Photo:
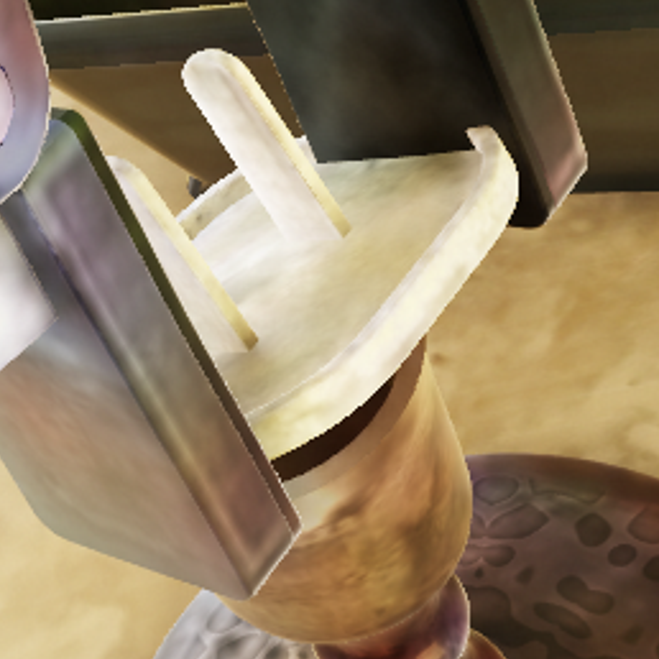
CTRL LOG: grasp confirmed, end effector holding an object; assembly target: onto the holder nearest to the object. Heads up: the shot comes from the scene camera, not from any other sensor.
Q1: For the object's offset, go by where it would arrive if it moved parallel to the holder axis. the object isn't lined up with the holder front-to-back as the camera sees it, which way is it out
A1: forward, toward the camera

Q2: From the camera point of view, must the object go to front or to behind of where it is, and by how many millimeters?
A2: To behind, 4.4 mm

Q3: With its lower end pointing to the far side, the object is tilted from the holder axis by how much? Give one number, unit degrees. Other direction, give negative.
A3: -23

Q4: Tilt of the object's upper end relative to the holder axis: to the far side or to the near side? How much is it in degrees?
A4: far side, 23°

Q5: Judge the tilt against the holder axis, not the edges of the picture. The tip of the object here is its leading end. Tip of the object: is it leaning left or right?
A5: Right.

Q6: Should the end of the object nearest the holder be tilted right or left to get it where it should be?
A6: left

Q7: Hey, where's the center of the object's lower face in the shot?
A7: (283, 303)

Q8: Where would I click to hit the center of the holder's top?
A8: (246, 354)

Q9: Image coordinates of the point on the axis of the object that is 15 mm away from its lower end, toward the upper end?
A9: (180, 149)

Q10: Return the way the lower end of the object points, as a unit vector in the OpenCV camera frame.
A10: [0.55, 0.77, 0.31]

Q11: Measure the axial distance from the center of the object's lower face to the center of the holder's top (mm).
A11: 8.7 mm

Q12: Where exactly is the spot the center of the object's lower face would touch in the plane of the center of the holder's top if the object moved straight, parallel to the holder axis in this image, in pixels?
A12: (315, 368)
